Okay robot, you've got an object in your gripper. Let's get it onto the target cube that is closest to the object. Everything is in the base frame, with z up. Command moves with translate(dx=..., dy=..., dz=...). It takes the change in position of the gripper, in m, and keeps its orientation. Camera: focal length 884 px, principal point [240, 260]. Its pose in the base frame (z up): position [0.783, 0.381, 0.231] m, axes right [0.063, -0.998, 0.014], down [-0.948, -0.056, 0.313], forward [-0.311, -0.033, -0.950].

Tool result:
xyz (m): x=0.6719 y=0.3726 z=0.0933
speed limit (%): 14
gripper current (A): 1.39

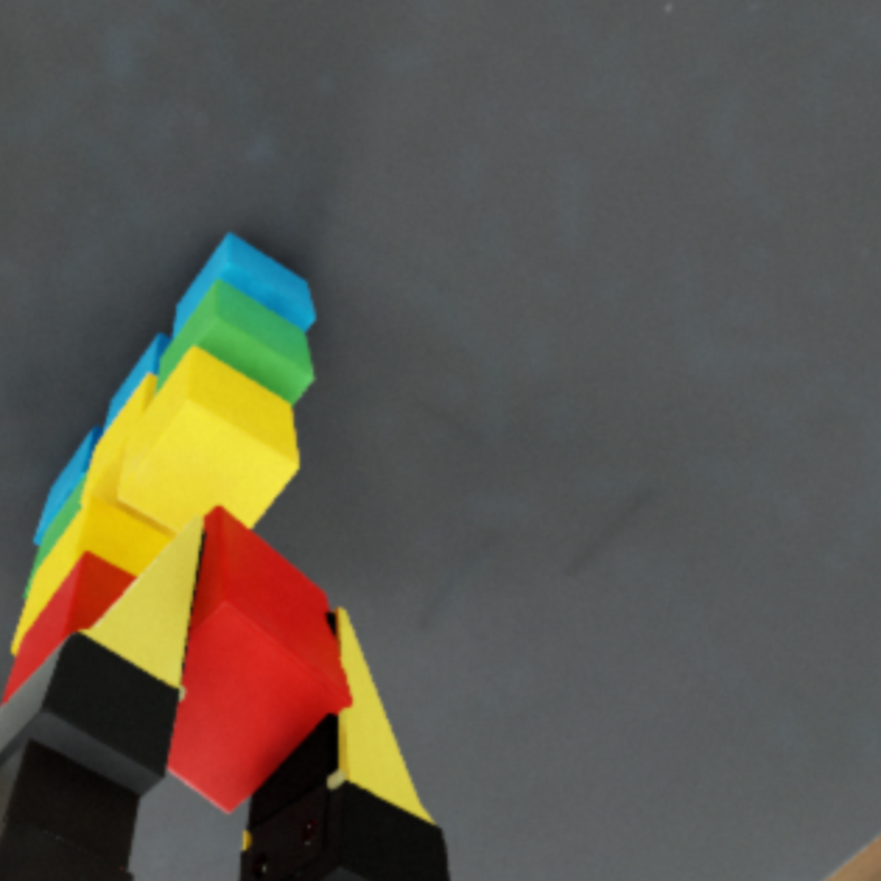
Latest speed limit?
14%
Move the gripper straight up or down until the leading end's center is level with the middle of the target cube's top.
translate(dx=0.0000, dy=0.0000, dz=-0.0282)
